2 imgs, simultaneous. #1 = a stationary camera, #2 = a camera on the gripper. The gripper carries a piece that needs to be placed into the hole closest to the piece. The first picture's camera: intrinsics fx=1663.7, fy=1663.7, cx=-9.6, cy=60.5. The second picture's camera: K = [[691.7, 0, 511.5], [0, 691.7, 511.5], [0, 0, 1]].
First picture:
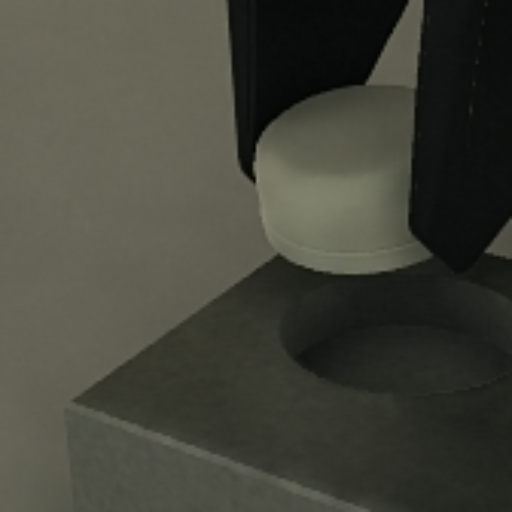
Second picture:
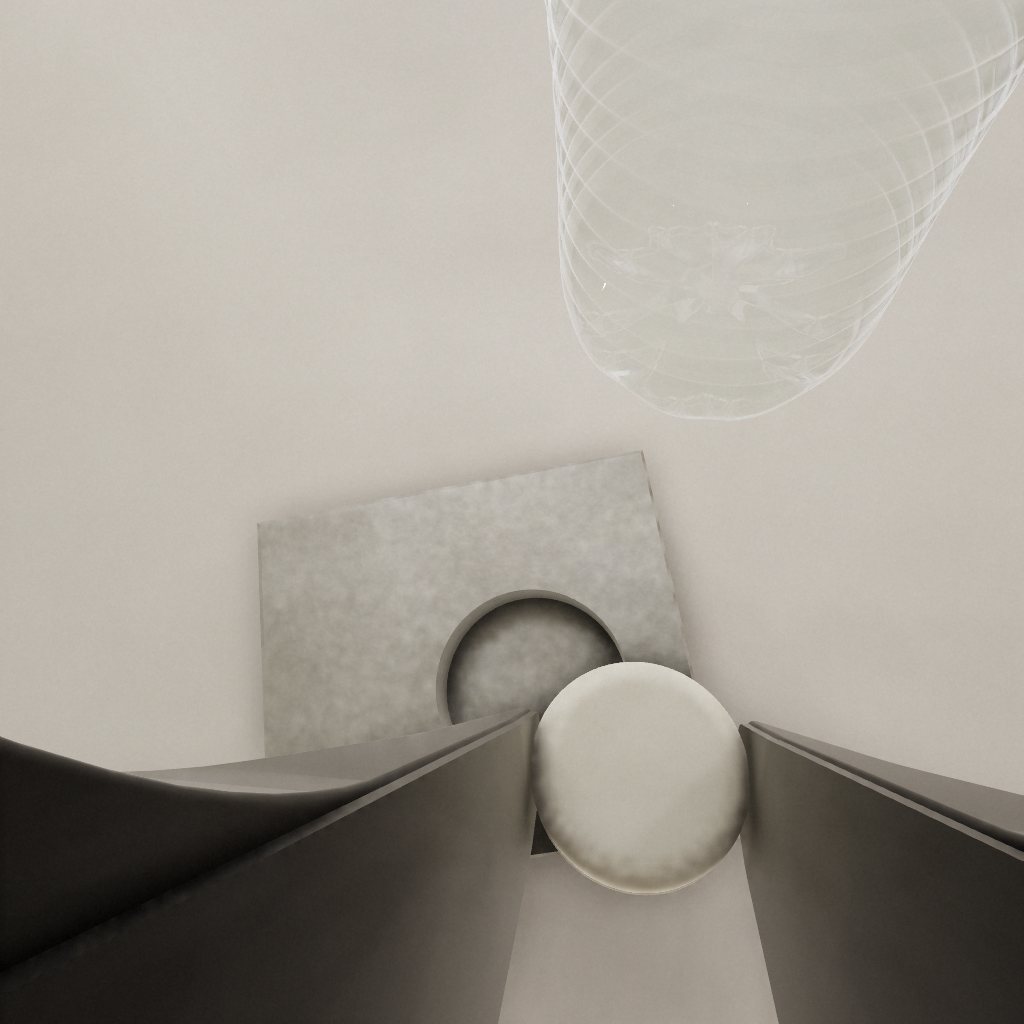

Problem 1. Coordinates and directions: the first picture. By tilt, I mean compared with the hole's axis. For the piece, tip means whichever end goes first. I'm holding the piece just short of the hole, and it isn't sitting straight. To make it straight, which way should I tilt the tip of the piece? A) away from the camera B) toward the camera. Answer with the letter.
B
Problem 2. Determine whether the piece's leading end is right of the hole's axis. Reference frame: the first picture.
No
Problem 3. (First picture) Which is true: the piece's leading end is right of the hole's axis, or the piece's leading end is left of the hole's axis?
Left
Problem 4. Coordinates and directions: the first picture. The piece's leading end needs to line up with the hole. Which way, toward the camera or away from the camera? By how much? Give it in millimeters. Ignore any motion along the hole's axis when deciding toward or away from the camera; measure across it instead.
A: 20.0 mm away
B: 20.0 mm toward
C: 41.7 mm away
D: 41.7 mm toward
B
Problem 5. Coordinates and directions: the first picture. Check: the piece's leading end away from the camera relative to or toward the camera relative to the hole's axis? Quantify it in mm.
20.0 mm away
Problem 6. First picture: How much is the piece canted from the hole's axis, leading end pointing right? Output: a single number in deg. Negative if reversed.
7
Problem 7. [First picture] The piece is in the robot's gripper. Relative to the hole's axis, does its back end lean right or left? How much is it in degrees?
7° left
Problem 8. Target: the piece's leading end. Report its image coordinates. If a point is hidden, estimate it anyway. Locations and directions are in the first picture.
[370, 211]
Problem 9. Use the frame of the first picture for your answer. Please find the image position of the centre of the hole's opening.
[404, 330]
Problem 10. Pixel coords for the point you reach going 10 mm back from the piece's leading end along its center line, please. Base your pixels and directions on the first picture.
[358, 148]
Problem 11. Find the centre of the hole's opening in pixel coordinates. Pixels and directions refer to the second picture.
[530, 685]
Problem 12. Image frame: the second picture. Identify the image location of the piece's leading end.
[635, 778]
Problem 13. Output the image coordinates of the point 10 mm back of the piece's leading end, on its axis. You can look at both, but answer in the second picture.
[637, 767]
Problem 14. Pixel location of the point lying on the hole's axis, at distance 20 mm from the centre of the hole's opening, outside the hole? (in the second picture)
[513, 676]
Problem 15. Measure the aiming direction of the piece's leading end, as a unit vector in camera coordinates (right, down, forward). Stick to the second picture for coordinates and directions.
[0.13, 0.47, 0.87]
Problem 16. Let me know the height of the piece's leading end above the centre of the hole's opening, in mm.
6.9
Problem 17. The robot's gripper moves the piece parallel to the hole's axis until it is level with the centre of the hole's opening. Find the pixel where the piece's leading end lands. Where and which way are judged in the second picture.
[634, 775]
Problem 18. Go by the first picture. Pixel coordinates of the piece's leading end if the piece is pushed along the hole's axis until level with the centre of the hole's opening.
[371, 257]
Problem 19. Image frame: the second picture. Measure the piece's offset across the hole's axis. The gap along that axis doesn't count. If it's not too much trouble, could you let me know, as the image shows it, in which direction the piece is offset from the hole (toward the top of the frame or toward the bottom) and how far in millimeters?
Toward the bottom of the frame, 13.2 mm
